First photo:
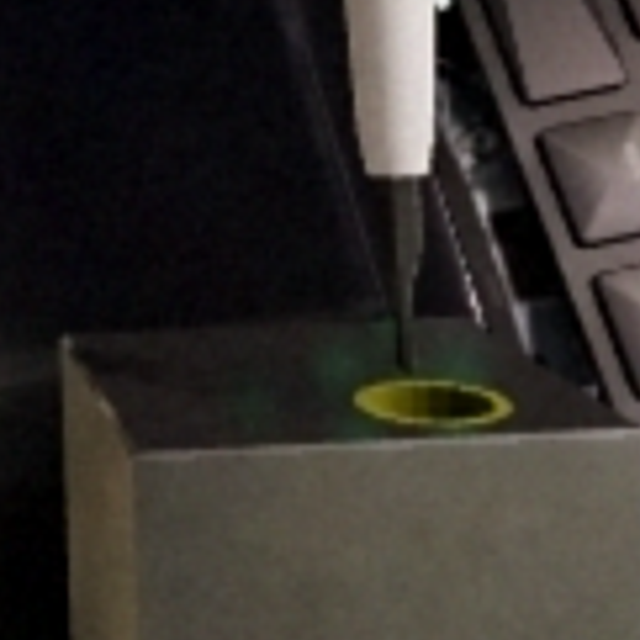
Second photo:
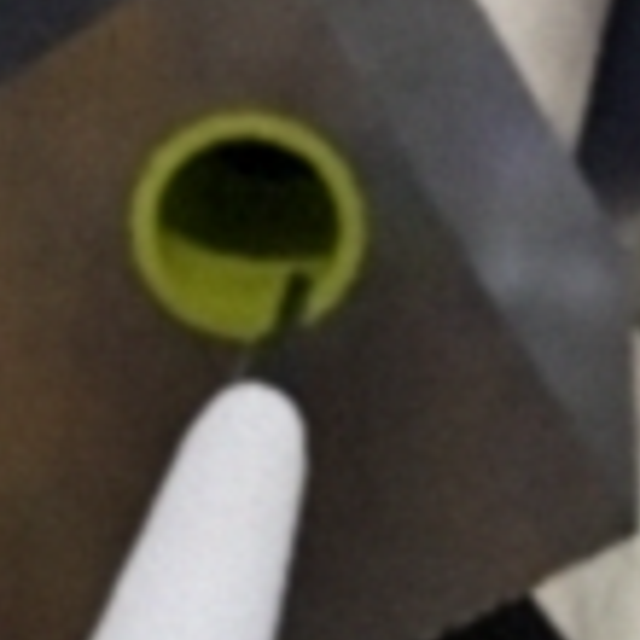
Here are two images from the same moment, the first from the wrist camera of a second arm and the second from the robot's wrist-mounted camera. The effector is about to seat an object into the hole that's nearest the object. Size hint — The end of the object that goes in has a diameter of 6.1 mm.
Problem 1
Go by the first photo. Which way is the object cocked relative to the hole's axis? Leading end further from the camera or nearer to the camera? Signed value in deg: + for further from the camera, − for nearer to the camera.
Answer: -4

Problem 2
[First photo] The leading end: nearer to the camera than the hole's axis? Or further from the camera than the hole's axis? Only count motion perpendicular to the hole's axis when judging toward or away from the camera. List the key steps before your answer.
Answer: The first photo: leading end at [406, 382], hole at [431, 402]
The second photo: leading end at [303, 270], hole at [247, 229]
Let g be the gap along the axis, d the offset away from the first photo's camera, and s the offset to the right in the first photo
s ≈ -2.2 mm
In the first photo it looks 1.6 mm out along the axis: 0.96 g + 0.28 d = 1.6
In the second photo it looks 3.8 mm across the axis (right is positive): -0.9 d - 0.43 s = 3.8
Solving: g = 2.6 mm, d = -3.2 mm
Answer: Nearer
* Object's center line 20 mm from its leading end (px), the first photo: [396, 163]
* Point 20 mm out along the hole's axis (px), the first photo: [426, 188]
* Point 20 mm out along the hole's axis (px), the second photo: [214, 377]
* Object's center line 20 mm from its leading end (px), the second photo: [251, 436]
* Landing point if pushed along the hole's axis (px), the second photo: [306, 252]
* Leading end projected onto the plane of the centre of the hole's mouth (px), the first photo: [407, 411]

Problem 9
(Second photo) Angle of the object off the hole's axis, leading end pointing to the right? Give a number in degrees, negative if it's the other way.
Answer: 3

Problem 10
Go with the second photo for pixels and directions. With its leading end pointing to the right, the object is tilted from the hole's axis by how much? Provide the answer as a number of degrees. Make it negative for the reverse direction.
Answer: 3

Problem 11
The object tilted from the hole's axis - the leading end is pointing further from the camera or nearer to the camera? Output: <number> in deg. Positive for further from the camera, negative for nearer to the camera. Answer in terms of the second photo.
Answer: -3
